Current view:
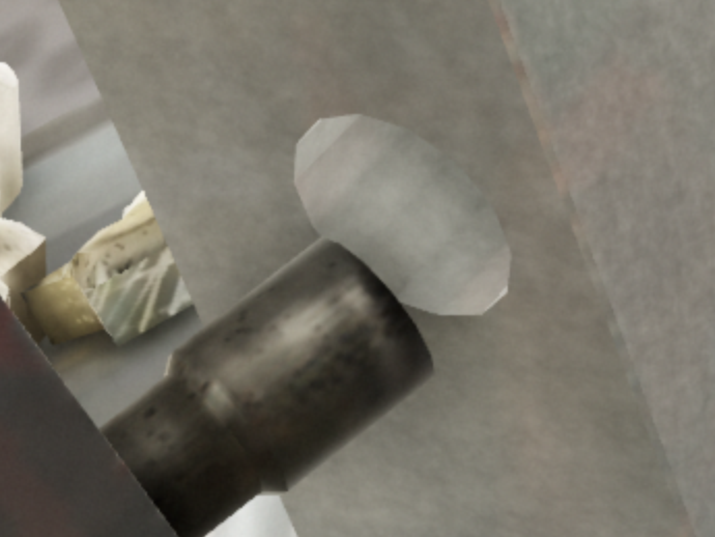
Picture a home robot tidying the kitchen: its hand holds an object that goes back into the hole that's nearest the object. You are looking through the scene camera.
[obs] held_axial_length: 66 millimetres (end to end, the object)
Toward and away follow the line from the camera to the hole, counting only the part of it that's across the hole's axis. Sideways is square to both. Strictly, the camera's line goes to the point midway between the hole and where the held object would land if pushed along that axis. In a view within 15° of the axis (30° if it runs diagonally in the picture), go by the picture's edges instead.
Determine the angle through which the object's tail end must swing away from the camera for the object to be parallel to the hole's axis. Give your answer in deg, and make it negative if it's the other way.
-17.3
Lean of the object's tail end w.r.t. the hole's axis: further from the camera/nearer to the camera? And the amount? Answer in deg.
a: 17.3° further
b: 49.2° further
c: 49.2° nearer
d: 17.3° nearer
a
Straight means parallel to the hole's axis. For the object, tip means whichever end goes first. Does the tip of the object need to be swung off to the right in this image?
No.
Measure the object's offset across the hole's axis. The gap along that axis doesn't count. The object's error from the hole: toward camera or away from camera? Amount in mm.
Away from camera, 3 mm.
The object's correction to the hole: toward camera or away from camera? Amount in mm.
Toward camera, 3 mm.
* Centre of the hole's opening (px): (400, 217)
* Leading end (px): (374, 308)
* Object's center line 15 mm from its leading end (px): (210, 436)
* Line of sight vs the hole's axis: 55.6°
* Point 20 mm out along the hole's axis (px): (232, 393)
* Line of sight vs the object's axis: 74.4°
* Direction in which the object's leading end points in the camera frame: [0.76, -0.57, 0.32]
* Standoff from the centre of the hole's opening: 5 mm
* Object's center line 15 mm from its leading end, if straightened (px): (249, 443)
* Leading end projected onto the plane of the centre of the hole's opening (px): (415, 265)
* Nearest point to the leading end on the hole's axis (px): (358, 260)
